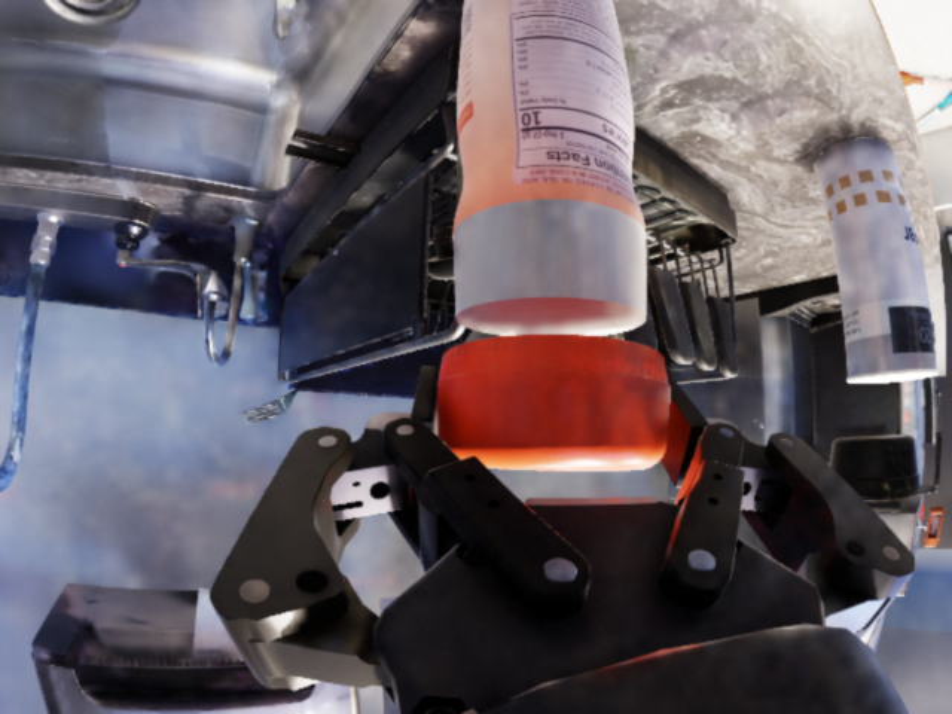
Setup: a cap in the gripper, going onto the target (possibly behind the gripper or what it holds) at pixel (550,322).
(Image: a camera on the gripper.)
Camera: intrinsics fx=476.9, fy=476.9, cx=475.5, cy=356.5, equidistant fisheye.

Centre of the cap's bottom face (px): [553, 362]
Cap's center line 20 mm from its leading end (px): [552, 423]
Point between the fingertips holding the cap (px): [543, 386]
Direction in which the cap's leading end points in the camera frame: [0.04, -0.98, 0.21]
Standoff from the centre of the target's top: 15.2 mm
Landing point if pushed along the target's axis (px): [553, 316]

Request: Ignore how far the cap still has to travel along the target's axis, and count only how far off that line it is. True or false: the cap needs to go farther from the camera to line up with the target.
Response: True

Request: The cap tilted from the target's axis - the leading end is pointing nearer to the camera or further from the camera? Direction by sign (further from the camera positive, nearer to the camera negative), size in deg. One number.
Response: 4

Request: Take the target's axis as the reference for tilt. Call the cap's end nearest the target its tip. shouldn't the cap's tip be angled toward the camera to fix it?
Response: yes

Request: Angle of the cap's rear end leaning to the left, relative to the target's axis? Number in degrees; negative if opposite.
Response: 0
